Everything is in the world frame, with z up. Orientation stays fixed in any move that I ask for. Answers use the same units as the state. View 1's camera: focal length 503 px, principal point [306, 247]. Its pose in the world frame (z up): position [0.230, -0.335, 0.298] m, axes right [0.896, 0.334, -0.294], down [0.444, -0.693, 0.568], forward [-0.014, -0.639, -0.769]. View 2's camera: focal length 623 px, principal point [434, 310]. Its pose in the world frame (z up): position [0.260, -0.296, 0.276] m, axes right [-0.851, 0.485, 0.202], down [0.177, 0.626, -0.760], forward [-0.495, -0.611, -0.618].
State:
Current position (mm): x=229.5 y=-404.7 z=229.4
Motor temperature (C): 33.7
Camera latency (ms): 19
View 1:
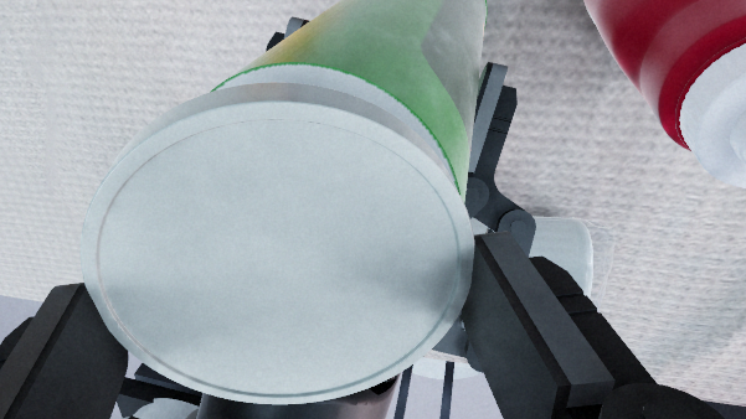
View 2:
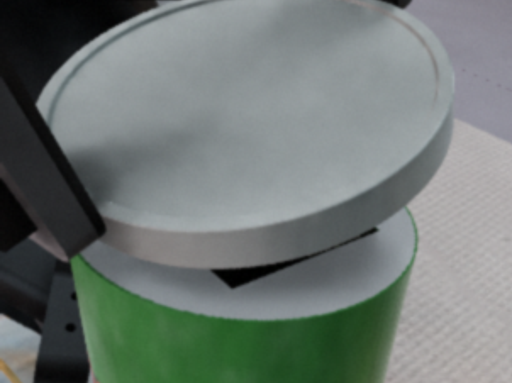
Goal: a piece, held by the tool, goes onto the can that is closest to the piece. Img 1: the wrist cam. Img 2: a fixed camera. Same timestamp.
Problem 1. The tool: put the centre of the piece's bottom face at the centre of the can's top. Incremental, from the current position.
x=-0.1 y=-1.4 z=-18.9

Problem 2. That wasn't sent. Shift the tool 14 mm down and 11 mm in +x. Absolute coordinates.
x=240.5 y=-404.7 z=215.4
